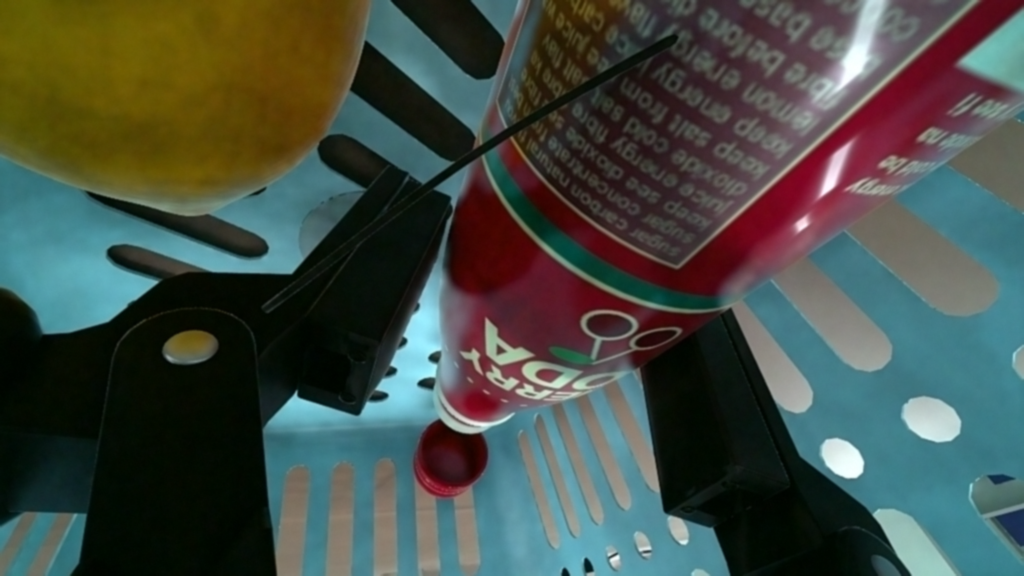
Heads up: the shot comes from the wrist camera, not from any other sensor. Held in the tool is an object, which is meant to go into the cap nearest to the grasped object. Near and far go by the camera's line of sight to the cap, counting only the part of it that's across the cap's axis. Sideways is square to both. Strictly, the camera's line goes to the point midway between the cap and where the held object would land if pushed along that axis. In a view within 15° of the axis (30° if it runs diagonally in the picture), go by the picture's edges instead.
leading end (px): (469, 395)
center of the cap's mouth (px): (454, 449)
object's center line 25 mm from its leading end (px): (486, 372)
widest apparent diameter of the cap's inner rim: 66 px
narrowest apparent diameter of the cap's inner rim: 62 px
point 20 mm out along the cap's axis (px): (466, 430)

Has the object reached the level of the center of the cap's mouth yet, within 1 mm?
no
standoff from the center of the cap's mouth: 38.6 mm
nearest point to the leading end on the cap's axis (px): (479, 410)
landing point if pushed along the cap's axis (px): (446, 437)
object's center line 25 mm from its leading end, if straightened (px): (489, 361)

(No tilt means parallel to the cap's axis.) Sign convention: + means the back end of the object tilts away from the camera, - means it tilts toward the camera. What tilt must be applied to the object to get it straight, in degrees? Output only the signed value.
+10

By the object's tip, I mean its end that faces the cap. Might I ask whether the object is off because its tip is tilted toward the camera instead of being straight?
No

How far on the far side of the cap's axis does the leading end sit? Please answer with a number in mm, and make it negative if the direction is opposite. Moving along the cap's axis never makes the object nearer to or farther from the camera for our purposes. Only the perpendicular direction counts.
3.1

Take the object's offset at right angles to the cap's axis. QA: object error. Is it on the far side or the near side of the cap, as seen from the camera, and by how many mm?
Far side, 3.1 mm
